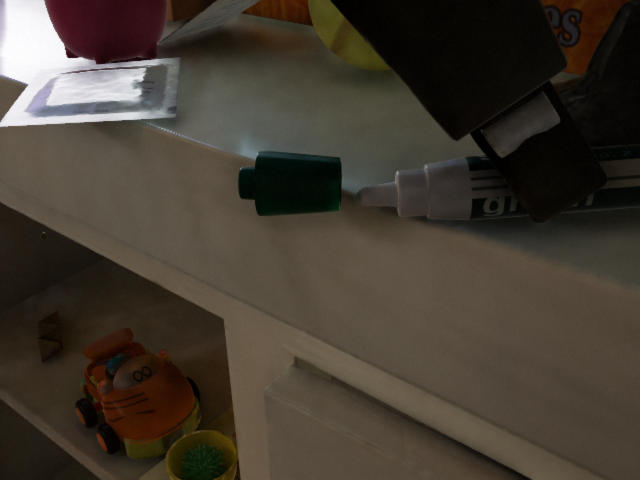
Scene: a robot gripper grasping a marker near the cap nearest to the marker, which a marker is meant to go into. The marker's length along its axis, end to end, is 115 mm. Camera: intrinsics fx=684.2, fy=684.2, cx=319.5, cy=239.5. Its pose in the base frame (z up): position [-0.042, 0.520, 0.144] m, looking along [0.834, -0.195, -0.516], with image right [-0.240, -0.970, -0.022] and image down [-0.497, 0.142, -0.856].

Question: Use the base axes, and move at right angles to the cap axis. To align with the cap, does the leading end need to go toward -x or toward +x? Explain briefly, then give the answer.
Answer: Move toward the bottom of the picture ≈ -3.5 mm, along [-0.43, 0.14, -0.89]
Move away from the viewer ≈ 1.0 mm, along [0.85, -0.28, -0.45]
x: -3.5 × -0.43 + 1.0 × 0.85 = 2.4 mm
=> +x

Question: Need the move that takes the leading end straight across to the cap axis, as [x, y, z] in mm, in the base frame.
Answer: [2.3, -0.8, 2.7]

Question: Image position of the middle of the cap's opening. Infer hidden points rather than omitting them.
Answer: [340, 184]

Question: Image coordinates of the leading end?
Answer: [354, 197]

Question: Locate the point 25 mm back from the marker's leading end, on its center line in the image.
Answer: [444, 190]

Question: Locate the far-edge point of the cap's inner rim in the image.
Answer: [341, 184]

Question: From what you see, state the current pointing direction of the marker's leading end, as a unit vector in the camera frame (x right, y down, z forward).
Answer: [-1.00, 0.07, 0.05]

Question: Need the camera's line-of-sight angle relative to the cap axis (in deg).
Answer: 87

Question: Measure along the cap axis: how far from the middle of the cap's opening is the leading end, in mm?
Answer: 3.9 mm

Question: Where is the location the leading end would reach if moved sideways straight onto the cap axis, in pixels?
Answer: [354, 184]

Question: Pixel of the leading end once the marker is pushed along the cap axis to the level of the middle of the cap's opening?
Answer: [340, 197]

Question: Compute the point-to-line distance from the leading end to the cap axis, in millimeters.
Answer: 3.6
